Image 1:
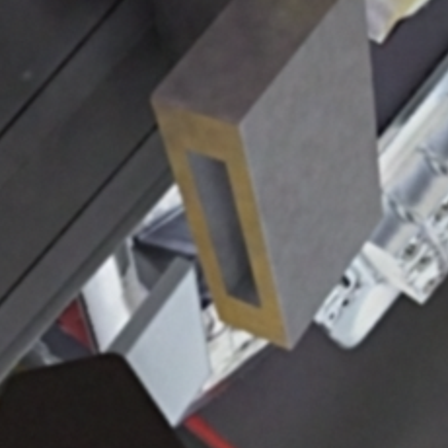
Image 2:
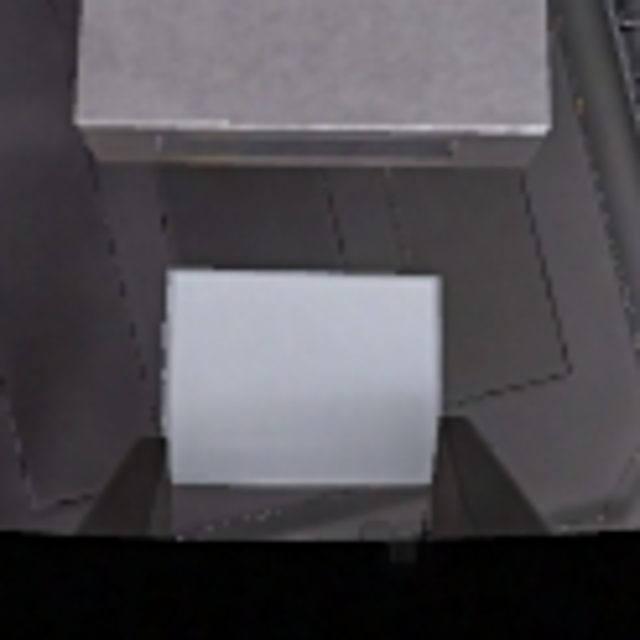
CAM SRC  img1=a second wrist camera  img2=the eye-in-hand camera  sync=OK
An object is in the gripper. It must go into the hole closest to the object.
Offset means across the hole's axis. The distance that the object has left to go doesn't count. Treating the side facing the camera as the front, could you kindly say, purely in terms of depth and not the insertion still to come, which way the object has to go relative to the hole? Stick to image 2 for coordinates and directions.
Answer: Toward the back
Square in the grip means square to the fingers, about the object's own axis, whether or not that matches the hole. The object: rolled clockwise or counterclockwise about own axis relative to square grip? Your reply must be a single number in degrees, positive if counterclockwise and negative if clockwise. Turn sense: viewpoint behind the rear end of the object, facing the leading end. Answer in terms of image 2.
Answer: -6.6
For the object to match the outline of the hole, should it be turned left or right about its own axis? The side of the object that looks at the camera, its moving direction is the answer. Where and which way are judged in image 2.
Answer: left
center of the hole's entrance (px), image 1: [226, 234]
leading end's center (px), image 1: [196, 319]
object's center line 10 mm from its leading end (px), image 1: [156, 373]
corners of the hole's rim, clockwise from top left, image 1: [184, 148], [225, 161], [262, 309], [226, 295]
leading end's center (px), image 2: [304, 274]
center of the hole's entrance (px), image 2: [306, 148]
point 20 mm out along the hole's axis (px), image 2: [303, 333]
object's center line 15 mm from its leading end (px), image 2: [303, 424]
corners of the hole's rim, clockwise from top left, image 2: [155, 137], [456, 141], [450, 158], [161, 154]
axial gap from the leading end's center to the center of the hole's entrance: 15 mm
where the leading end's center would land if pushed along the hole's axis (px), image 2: [306, 136]
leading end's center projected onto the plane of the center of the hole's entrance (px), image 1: [252, 244]
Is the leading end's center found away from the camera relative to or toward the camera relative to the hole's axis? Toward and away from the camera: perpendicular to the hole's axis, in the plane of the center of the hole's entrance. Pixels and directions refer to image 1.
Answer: toward
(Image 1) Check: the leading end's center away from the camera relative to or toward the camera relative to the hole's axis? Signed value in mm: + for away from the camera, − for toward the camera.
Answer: -2
